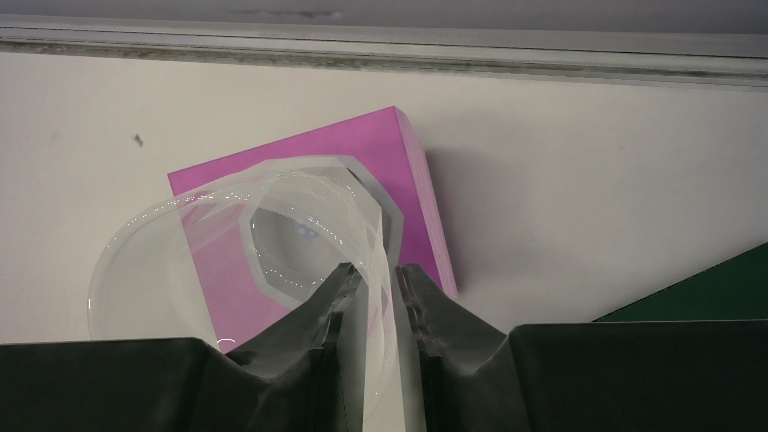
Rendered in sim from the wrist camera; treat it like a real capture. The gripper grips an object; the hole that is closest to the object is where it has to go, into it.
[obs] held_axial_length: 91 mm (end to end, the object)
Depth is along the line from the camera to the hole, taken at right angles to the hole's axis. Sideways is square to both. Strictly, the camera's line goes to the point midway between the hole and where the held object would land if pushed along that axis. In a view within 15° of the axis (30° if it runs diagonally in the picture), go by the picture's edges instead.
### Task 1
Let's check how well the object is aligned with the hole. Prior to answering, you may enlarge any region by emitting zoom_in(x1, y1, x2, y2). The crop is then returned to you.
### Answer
zoom_in(110, 10, 530, 430)
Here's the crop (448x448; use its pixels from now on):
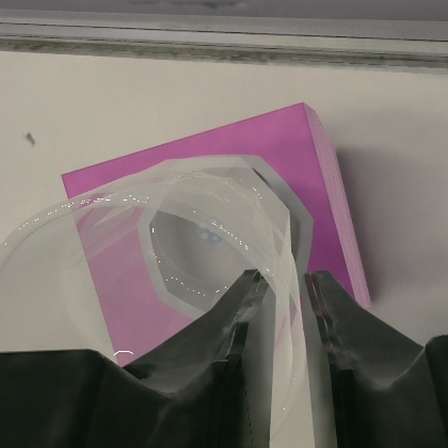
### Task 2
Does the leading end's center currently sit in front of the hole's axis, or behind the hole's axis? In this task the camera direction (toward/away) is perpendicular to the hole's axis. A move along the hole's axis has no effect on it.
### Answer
In front
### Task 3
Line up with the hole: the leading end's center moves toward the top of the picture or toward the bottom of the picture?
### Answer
Down
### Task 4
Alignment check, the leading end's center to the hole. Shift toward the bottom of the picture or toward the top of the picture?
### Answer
Down
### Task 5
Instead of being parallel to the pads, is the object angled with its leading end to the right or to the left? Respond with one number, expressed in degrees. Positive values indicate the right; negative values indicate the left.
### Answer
4
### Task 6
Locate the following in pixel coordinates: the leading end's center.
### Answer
(211, 228)
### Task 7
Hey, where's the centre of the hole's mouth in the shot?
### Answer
(223, 242)
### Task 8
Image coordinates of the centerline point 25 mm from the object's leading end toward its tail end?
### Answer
(198, 252)
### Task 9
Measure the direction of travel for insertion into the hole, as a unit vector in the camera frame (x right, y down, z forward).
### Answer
[0.17, -0.12, 0.98]
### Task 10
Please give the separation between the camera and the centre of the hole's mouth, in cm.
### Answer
25.0 cm
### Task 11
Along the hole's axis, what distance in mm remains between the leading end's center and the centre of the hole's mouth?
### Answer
29.8 mm
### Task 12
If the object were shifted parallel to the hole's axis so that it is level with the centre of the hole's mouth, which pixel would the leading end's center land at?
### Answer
(232, 220)
